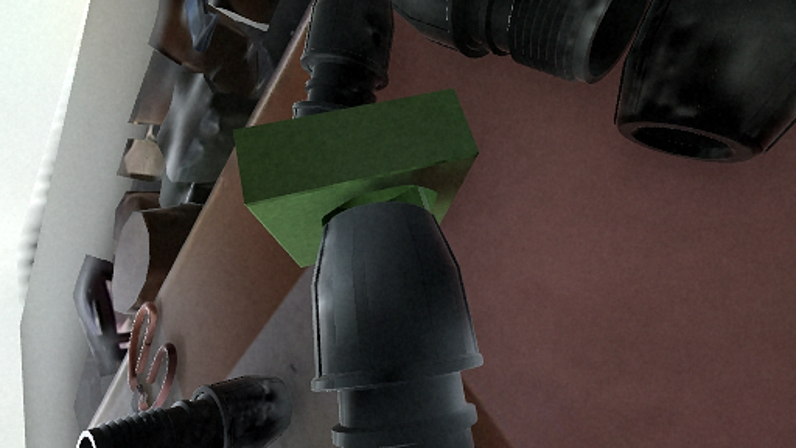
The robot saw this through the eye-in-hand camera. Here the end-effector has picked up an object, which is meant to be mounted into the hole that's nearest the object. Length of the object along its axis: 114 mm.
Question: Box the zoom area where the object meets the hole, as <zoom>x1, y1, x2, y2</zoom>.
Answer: <zoom>160, 38, 570, 448</zoom>
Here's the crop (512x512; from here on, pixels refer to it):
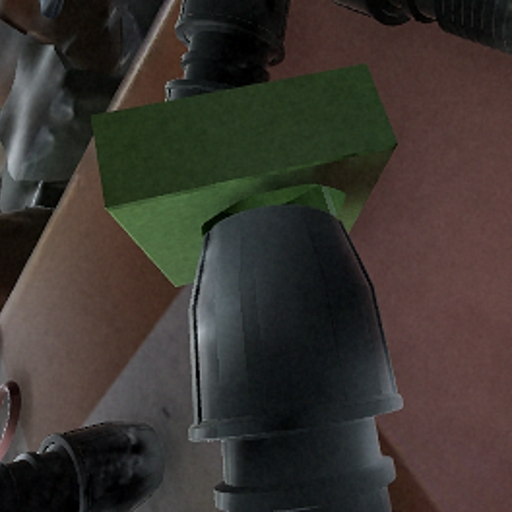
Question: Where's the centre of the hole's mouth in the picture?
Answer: (274, 220)
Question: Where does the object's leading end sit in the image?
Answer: (272, 231)
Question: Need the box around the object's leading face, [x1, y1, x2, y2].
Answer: [204, 201, 338, 253]
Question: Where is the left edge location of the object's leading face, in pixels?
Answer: (206, 241)
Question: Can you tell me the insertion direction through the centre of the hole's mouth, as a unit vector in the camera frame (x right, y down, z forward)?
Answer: [-0.27, -0.91, 0.30]
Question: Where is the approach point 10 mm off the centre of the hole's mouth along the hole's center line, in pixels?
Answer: (283, 253)
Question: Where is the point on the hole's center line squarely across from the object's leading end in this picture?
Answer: (280, 240)
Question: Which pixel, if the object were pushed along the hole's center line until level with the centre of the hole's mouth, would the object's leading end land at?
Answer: (266, 209)
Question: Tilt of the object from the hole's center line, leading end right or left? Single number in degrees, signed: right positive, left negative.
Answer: 7
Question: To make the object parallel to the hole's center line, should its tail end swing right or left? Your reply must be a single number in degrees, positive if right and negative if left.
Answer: 7
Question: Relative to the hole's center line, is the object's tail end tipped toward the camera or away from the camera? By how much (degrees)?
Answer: Toward, 3°
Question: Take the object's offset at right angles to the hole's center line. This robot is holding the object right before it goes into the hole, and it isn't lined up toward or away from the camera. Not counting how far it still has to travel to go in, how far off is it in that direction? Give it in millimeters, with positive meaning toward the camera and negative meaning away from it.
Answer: +10 mm
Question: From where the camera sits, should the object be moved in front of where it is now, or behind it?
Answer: behind
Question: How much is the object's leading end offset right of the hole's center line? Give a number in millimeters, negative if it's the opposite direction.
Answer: -1
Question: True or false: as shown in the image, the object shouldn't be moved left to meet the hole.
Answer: True
